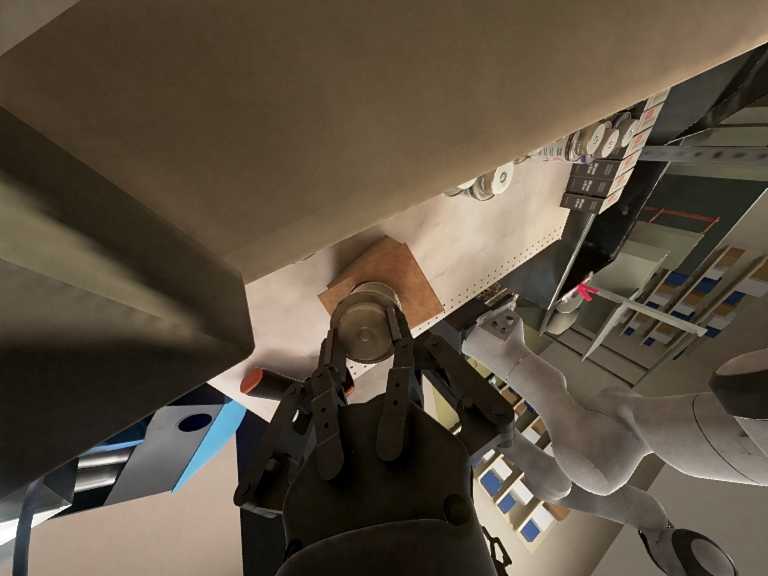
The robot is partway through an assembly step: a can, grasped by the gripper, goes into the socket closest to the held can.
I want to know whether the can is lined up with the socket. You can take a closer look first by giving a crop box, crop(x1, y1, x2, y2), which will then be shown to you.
crop(310, 240, 440, 370)
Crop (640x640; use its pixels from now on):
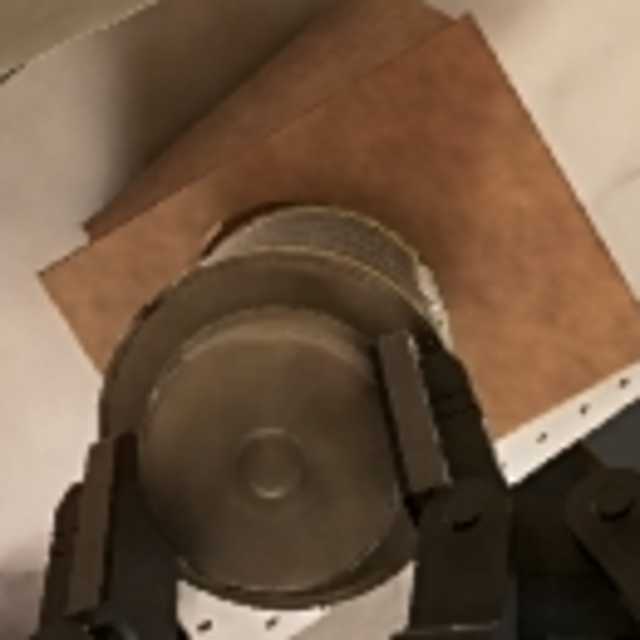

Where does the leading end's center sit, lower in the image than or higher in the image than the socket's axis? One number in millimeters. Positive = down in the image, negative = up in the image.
-1.5

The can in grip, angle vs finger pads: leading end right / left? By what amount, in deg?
0 deg

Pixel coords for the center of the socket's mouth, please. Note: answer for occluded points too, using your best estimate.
(299, 337)

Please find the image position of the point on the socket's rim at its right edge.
(438, 339)

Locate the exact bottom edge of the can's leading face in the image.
(317, 465)

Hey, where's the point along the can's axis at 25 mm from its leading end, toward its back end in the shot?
(308, 360)

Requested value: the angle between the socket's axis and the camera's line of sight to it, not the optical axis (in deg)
14

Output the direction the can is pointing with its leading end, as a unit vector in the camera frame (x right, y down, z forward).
[0.04, -0.13, 0.99]

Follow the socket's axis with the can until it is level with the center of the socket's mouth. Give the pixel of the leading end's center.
(318, 332)
